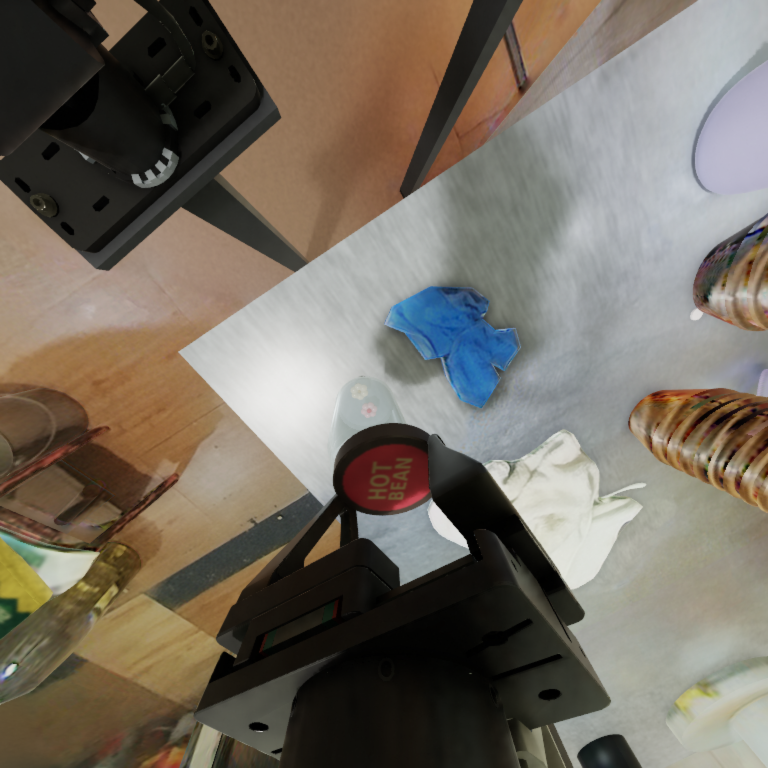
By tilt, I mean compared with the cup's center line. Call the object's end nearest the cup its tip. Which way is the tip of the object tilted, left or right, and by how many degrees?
Right, 2 degrees
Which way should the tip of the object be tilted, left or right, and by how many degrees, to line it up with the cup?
Left, 2 degrees
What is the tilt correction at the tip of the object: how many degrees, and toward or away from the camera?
10° away from the camera
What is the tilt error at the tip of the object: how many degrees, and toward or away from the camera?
10° toward the camera
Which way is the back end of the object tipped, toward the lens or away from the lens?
Away from the lens
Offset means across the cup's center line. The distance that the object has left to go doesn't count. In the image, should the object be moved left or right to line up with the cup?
Left
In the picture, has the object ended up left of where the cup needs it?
No
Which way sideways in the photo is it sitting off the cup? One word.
right
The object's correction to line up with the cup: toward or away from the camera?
Away
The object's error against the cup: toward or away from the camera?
Toward
